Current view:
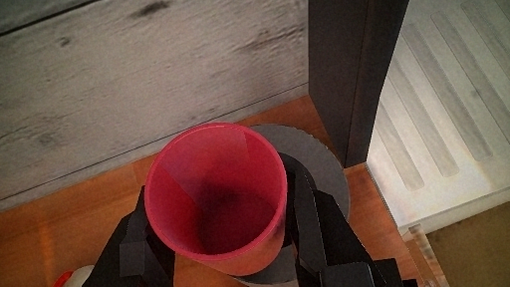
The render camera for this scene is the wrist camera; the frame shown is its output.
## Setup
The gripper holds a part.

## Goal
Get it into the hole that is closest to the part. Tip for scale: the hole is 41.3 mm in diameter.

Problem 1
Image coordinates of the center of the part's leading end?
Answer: [241, 231]
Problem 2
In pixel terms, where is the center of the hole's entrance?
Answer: [266, 198]
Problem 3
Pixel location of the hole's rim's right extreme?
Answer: [318, 197]
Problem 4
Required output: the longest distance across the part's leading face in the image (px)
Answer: 88 px
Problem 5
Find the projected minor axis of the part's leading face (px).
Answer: 84 px
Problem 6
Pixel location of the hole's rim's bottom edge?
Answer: [267, 250]
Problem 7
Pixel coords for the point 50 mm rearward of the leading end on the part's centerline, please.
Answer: [217, 192]
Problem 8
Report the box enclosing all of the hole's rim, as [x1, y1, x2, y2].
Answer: [216, 150, 318, 250]
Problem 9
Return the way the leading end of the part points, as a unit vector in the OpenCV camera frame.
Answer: [0.11, 0.40, 0.91]
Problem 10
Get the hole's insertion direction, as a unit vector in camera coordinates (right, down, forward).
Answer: [0.10, 0.35, 0.93]
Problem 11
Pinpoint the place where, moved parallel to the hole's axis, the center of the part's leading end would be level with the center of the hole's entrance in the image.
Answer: [242, 233]
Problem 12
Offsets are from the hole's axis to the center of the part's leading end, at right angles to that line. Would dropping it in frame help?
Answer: No
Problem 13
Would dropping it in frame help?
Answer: No
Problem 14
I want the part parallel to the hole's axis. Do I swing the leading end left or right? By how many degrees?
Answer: left, 1°
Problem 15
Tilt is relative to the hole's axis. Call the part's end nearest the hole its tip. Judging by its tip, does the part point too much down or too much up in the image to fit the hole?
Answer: down
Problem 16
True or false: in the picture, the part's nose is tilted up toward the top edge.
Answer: False
